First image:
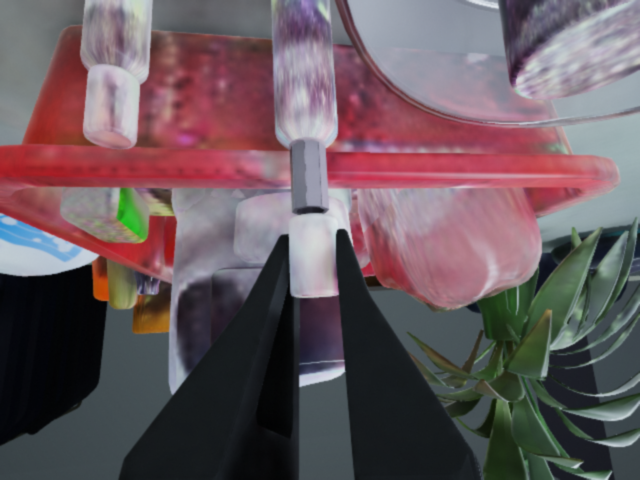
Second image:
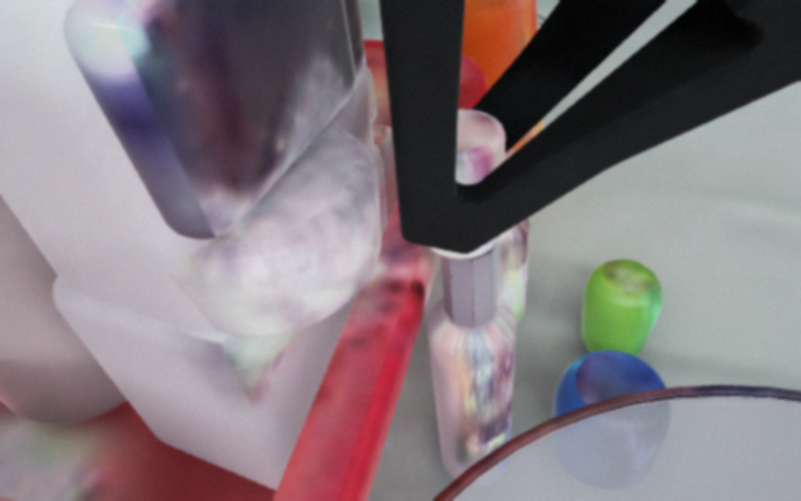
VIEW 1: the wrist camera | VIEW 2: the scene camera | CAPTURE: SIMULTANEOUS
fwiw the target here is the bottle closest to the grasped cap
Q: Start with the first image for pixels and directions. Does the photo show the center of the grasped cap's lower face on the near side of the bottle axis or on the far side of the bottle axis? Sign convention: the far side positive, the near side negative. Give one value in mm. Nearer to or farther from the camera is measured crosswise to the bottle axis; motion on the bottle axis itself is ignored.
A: 2
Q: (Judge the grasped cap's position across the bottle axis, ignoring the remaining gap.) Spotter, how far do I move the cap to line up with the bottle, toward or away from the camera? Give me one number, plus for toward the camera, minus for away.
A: +2 mm
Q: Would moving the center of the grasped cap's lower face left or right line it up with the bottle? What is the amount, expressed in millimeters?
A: left, 1 mm
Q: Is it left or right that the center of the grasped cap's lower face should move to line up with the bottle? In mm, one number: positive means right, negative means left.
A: -1
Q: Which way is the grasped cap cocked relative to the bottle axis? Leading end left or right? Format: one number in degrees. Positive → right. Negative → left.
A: 0
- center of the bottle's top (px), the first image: (310, 210)
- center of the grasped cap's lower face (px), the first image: (313, 219)
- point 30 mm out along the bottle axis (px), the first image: (314, 300)
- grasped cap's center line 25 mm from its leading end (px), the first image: (316, 293)
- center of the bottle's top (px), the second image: (468, 240)
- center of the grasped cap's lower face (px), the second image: (460, 233)
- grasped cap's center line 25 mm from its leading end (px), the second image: (459, 134)
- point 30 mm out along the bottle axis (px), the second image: (464, 121)
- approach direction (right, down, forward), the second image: [0.10, 0.72, 0.69]
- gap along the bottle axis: 3 mm
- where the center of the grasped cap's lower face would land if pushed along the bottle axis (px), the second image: (460, 242)
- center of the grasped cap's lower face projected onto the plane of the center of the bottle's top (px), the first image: (312, 212)
